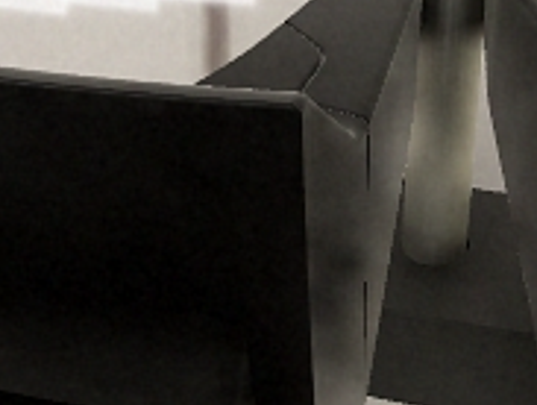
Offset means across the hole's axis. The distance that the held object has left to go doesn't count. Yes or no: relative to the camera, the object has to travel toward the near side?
No

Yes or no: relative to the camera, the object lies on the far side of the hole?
No
